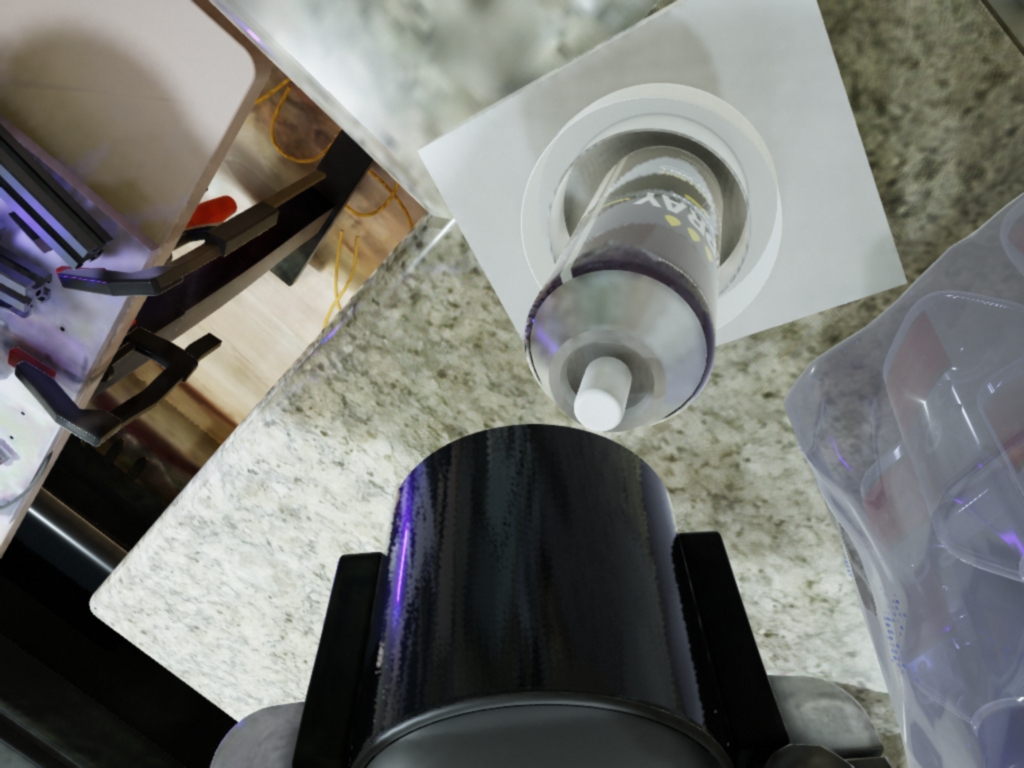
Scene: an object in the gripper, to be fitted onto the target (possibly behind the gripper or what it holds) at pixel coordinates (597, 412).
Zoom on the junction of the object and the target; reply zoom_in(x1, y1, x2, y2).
zoom_in(170, 188, 750, 768)
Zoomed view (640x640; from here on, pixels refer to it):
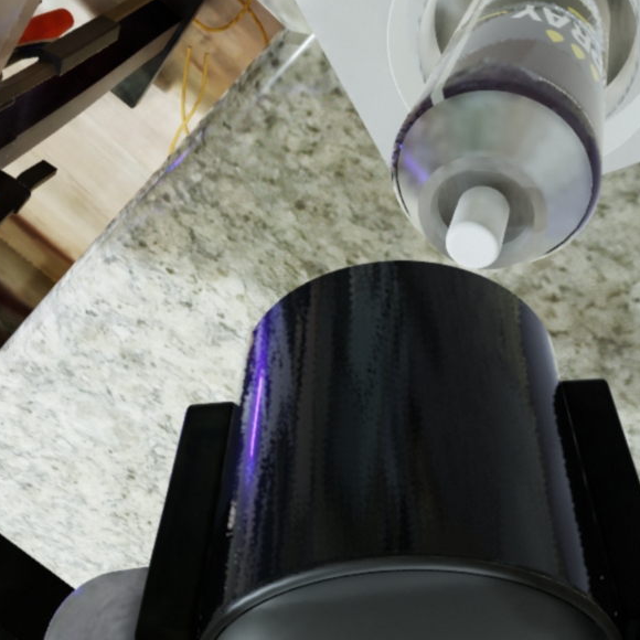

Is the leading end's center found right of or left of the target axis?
Left

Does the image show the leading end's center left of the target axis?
Yes

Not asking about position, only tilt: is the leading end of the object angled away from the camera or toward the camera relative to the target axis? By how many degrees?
Toward, 1°

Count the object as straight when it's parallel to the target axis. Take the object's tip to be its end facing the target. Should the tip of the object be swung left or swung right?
It should be swung right.

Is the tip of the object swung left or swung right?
It's swung left.

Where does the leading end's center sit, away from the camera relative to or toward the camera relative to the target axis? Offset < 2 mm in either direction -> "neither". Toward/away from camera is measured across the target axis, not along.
neither
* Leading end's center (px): (398, 380)
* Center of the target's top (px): (471, 247)
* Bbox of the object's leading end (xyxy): [242, 259, 554, 477]
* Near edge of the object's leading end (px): (435, 261)
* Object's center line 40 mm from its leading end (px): (406, 619)
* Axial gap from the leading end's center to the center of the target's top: 46.2 mm
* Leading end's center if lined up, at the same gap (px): (427, 396)
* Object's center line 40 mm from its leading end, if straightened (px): (323, 595)
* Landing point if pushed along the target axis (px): (449, 235)
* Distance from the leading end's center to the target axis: 5.5 mm
